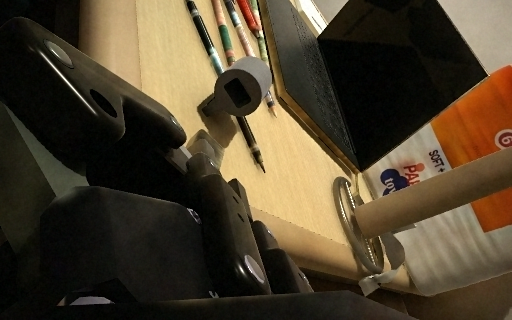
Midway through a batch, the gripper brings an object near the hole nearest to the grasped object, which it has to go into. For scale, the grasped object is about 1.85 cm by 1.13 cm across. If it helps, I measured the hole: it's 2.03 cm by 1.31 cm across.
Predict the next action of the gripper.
Swing the object's rear end 10 degrees left and 3 degrees down in the image, pivoting on its leading end. Twist it 11 degrees clockwise, as seen from its rear end. Shift the object 3.2 mm left and 5.4 mm up in the image. Then guide it straight in.
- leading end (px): (207, 144)
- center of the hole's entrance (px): (237, 93)
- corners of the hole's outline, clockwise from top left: (222, 85), (237, 76), (252, 100), (237, 109)
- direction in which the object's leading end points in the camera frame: [0.03, -0.39, 0.92]
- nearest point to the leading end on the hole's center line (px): (201, 135)
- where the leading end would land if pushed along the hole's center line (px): (241, 100)
